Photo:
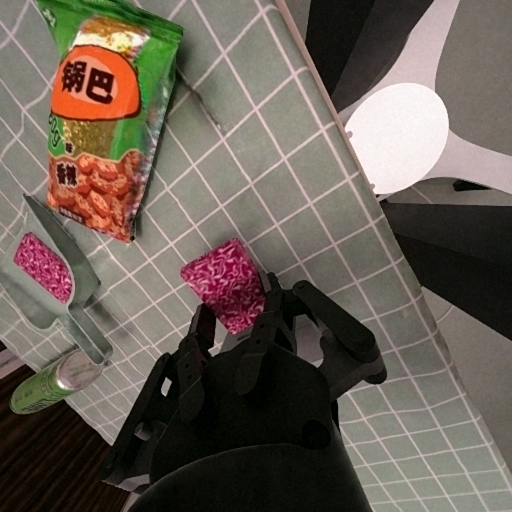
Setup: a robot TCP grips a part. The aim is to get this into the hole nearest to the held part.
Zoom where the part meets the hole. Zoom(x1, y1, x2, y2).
zoom(160, 200, 320, 360)
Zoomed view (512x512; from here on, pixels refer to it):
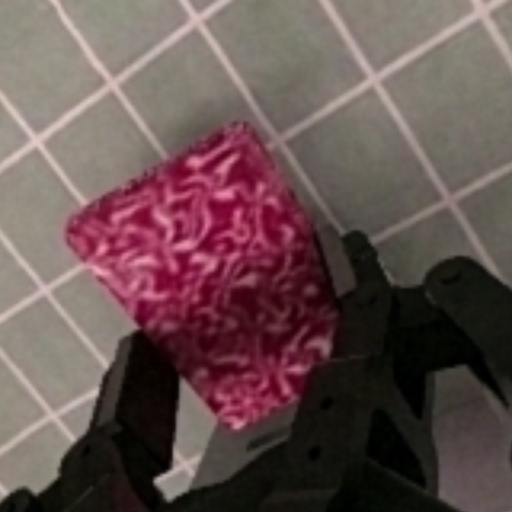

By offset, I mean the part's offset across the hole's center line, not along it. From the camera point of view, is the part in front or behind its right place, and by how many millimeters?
Behind, 6 mm

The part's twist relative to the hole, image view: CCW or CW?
CCW

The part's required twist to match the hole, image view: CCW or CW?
CW

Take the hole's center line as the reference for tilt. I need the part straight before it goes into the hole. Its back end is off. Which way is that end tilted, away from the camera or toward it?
Toward the camera.

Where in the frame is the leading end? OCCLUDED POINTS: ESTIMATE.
(307, 389)

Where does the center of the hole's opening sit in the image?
(323, 414)

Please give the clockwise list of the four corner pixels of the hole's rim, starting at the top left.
(249, 441), (406, 373), (407, 384), (245, 452)

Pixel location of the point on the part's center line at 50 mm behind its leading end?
(225, 277)

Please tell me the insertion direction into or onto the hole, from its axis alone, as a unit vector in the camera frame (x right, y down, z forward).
[0.53, 0.83, 0.18]

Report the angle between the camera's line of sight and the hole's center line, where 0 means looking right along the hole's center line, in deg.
61°

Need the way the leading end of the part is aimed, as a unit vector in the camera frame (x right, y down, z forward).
[0.48, 0.79, 0.38]

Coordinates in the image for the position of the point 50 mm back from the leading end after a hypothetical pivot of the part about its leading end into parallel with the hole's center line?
(221, 266)

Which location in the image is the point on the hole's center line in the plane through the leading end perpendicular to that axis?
(311, 397)

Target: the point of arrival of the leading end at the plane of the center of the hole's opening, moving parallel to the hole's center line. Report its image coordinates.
(318, 406)
